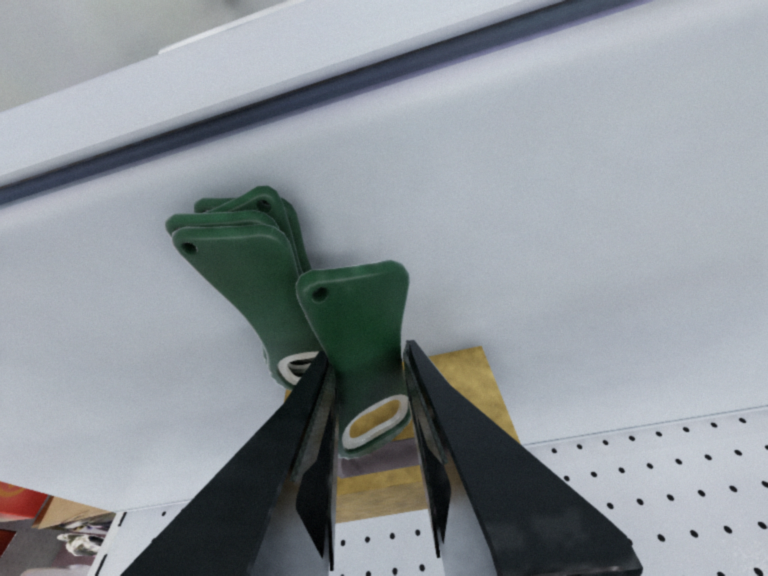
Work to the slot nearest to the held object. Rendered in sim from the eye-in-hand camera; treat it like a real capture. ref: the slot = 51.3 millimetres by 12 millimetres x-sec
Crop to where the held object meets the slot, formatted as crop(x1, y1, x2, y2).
crop(150, 140, 530, 520)
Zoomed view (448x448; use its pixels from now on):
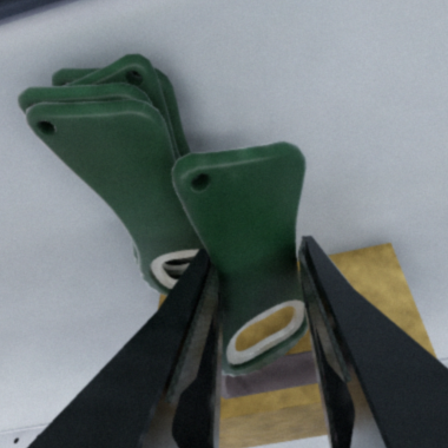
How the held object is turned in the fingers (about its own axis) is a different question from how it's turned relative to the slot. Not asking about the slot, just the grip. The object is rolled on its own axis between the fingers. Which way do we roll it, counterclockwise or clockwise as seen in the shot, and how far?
Clockwise, 26°
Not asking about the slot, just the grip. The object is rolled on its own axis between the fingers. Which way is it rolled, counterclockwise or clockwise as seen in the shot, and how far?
Counterclockwise, 26°
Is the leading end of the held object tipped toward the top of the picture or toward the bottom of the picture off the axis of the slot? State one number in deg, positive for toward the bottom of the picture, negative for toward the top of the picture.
+5
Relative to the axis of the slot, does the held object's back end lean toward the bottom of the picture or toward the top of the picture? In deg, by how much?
5° up
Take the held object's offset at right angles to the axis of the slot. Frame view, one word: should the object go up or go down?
down
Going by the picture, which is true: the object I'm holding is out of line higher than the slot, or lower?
higher
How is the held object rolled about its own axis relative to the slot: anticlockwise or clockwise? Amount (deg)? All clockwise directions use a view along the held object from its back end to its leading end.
26° anticlockwise
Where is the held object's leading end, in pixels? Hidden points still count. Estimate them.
(269, 359)
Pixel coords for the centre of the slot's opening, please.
(282, 372)
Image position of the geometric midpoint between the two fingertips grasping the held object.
(261, 261)
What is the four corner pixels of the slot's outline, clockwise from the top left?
(225, 367), (337, 347), (343, 376), (225, 397)
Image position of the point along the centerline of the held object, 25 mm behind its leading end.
(264, 327)
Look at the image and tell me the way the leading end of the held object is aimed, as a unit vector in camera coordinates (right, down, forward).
[0.07, 0.79, 0.61]
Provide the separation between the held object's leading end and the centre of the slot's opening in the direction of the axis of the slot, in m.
0.008
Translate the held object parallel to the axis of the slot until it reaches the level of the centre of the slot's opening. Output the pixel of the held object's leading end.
(274, 365)
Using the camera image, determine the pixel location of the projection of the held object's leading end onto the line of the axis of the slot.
(278, 365)
